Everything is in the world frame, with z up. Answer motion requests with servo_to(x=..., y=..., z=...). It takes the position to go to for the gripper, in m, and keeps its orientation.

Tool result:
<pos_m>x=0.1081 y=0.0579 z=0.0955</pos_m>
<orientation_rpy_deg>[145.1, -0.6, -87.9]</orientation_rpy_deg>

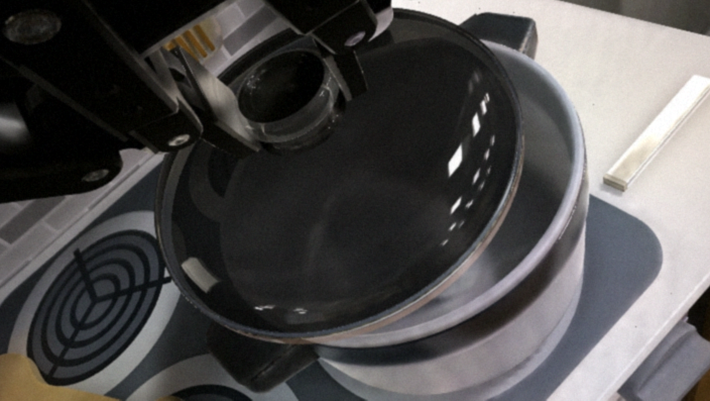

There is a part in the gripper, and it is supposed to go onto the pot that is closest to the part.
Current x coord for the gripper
0.1081
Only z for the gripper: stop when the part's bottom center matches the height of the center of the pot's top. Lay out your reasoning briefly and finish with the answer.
Now at x=0.1081 y=0.0579 z=0.0955
Move by x=0.0000 y=0.0000 z=-0.0081
x: 0.1081 + 0.0000 = 0.1081
y: 0.0579 + 0.0000 = 0.0579
z: 0.0955 - 0.0081 = 0.0874
Answer: servo_to(x=0.1081, y=0.0579, z=0.0874)
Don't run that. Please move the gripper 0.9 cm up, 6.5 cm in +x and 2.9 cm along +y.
servo_to(x=0.1731, y=0.0869, z=0.1045)
